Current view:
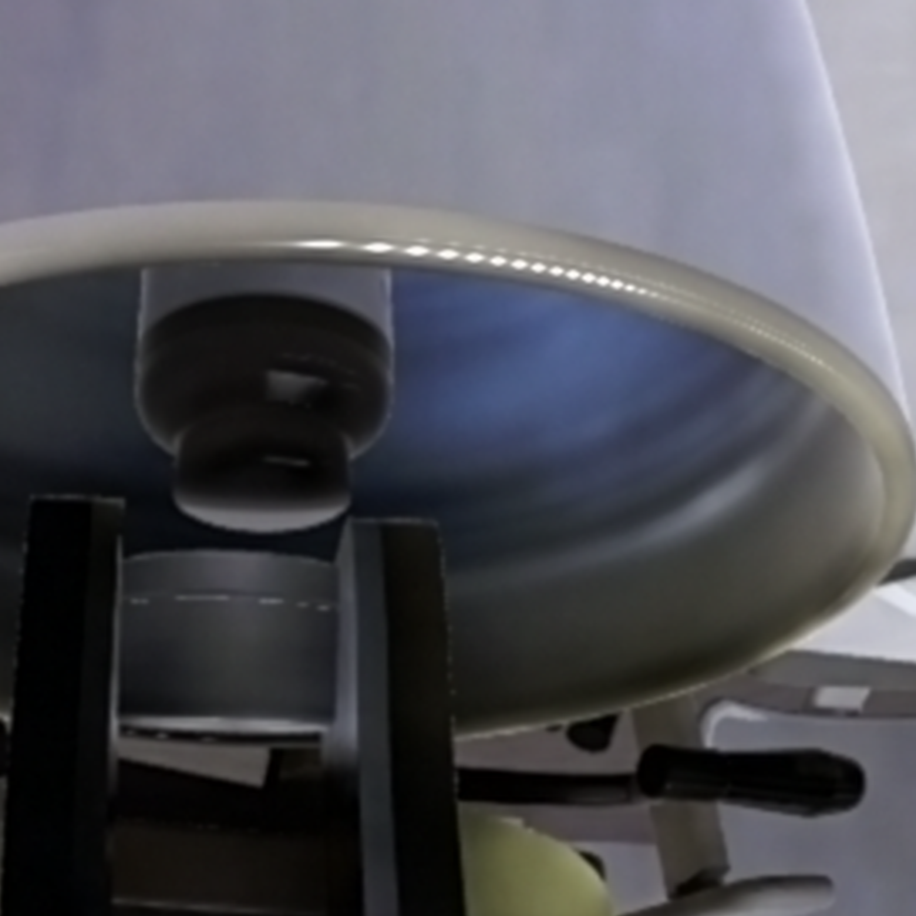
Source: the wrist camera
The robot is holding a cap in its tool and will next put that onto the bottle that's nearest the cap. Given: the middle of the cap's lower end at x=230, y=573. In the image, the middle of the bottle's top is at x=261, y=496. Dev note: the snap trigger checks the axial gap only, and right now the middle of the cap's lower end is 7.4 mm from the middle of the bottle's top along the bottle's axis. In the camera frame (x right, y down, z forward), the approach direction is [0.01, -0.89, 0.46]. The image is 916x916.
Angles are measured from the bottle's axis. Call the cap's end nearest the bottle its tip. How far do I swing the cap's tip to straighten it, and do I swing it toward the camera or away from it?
11°, away from the camera
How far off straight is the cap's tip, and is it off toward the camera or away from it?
11°, toward the camera
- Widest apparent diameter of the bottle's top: 178 px
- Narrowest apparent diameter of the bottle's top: 73 px
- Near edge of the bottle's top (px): x=263, y=457
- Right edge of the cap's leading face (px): x=351, y=576
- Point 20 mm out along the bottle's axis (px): x=257, y=711
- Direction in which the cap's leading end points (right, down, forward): [0.02, -0.96, 0.28]
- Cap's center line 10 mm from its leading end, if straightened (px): x=227, y=682
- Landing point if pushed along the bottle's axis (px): x=232, y=496
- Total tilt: 11 degrees
